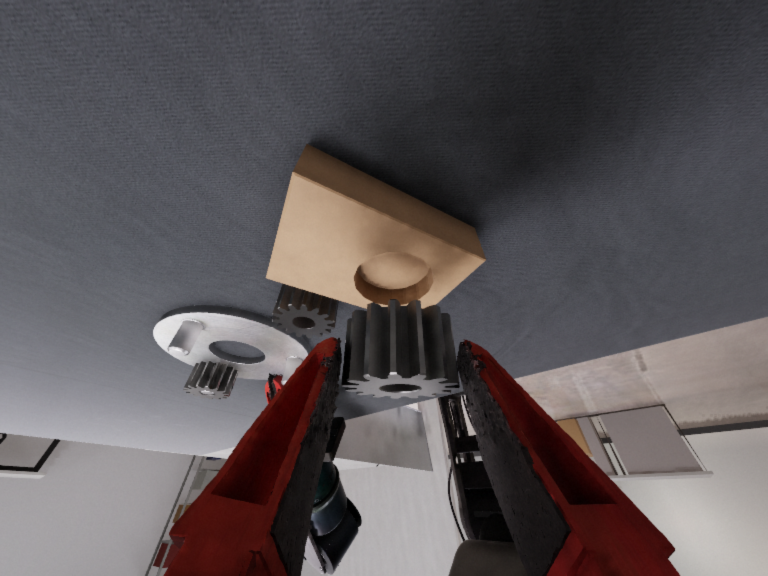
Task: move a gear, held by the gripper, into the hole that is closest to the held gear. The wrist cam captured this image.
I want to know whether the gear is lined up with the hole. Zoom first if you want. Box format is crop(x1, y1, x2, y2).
crop(230, 140, 540, 450)
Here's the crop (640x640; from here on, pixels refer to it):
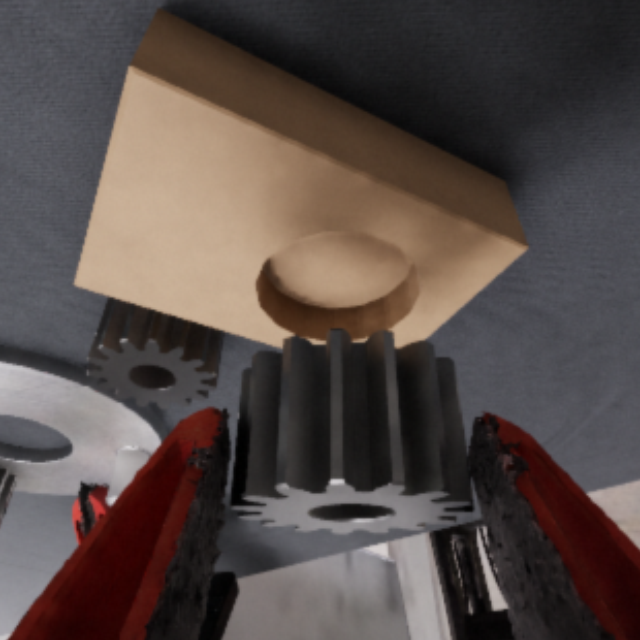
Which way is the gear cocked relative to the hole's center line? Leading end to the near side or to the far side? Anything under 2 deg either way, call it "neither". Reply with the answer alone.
Near side
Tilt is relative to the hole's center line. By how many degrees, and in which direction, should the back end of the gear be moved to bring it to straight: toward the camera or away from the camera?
8°, toward the camera
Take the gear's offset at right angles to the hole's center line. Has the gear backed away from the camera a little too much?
No
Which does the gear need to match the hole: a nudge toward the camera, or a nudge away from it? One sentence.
It needs a nudge away from the camera.
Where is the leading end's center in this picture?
(348, 379)
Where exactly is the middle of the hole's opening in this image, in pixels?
(337, 292)
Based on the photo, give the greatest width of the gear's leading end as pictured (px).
213
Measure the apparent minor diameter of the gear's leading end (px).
90
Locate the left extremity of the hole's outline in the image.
(256, 295)
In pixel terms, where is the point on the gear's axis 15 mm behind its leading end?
(350, 453)
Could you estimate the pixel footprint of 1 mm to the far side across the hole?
2.5
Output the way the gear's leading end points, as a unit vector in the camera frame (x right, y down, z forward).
[0.01, -0.84, 0.53]
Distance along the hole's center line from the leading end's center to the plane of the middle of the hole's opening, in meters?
0.0367 m
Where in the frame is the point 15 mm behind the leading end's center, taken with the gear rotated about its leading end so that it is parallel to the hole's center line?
(351, 449)
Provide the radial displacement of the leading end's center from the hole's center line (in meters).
0.0150
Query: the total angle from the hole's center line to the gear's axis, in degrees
8
